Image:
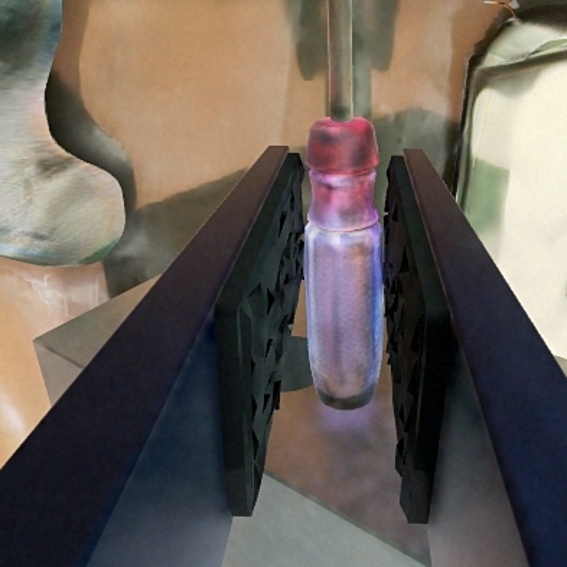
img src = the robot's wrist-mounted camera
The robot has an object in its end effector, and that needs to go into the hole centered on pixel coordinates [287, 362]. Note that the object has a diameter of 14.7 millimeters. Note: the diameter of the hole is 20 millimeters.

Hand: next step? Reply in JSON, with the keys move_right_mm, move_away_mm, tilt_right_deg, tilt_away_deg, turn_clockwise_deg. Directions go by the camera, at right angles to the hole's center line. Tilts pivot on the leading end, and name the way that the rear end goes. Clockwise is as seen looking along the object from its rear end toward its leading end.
{"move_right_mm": -12.3, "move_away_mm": 13.5, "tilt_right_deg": 0, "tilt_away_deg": 0, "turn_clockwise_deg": 0}
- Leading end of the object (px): (346, 393)
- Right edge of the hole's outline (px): (331, 358)
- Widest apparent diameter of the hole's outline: 87 px
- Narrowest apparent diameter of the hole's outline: 55 px
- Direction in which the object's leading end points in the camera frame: [0.02, 0.93, 0.36]
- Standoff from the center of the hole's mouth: 1.4 mm
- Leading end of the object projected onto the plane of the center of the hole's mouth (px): (346, 398)
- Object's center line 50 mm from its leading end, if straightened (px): (339, 160)
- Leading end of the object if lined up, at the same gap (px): (287, 356)
